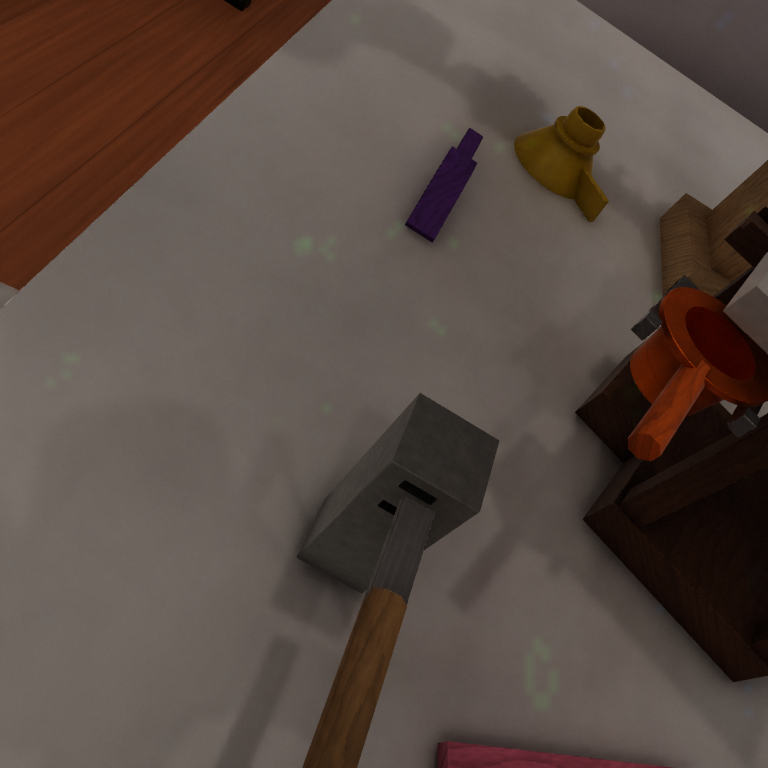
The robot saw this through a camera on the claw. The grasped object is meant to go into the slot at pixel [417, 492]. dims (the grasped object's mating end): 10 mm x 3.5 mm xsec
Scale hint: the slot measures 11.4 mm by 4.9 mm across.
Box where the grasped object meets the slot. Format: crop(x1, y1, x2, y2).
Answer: crop(320, 440, 550, 670)
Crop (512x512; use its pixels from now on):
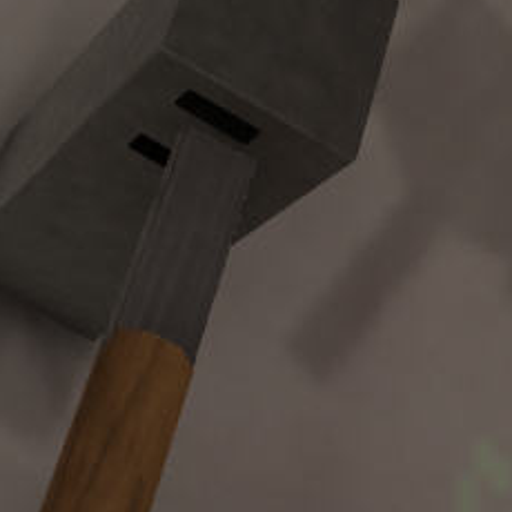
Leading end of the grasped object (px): [217, 146]
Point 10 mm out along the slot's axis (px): [194, 180]
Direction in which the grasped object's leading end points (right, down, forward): [0.31, -0.69, 0.65]
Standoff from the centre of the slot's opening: 8 mm
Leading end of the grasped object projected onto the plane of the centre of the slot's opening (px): [235, 96]
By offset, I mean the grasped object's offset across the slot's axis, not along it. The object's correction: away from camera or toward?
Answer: Away from the camera.
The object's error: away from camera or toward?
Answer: Toward the camera.
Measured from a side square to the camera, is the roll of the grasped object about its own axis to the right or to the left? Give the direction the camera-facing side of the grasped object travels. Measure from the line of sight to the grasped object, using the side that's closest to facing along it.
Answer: Right
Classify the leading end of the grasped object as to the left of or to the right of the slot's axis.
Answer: Right
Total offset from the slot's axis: 6 mm
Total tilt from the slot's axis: 1 degree
